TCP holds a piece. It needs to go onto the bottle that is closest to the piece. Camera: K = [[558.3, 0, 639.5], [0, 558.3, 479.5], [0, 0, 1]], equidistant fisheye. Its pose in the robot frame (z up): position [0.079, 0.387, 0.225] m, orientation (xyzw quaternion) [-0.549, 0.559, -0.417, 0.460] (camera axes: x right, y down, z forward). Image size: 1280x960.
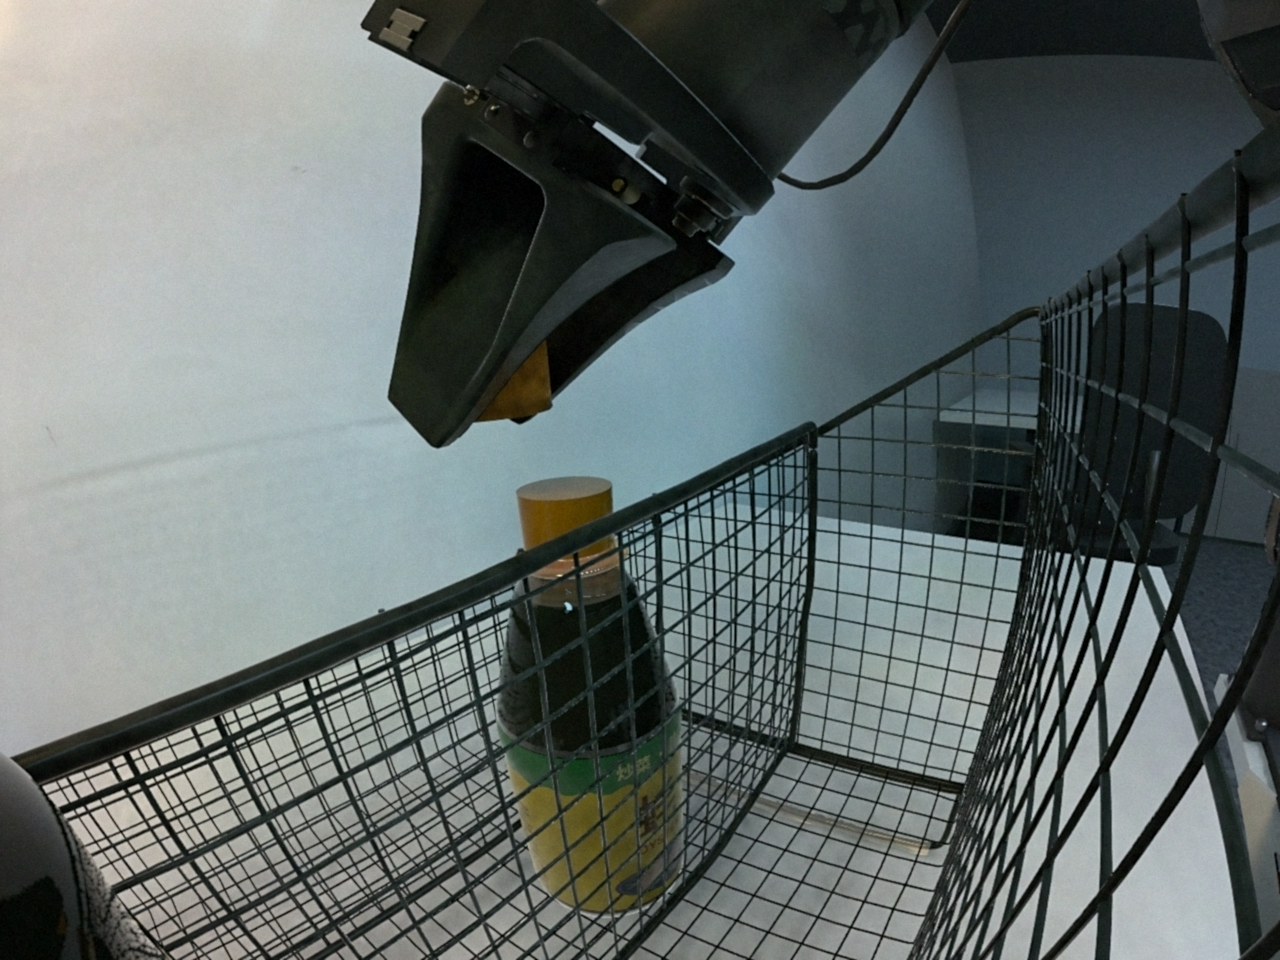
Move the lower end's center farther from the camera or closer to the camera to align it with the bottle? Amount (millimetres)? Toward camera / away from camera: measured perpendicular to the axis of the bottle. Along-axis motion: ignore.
closer, 4.2 mm
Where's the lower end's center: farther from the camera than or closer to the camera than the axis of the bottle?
farther
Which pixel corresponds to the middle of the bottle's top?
x=563, y=487
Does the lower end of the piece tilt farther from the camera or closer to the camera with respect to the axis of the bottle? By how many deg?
farther, 1 deg
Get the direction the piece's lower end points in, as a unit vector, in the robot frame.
[0.02, -0.01, -1.00]
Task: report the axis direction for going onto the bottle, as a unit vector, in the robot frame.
[0.00, 0.00, -1.00]
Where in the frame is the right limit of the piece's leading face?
x=553, y=407
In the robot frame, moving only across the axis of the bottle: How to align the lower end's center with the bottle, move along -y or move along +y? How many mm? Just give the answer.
-y, 16.8 mm
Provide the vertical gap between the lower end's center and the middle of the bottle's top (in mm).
20.3 mm
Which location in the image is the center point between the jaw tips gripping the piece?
x=459, y=406
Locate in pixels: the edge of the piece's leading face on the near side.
x=491, y=421
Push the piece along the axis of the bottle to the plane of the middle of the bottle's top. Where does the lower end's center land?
x=502, y=489
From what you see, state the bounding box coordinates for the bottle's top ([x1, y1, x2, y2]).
[515, 476, 611, 500]
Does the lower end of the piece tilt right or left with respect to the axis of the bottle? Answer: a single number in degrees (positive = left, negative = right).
-1
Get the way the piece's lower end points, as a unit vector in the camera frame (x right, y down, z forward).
[0.06, 0.97, 0.25]
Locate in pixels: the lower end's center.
x=494, y=413
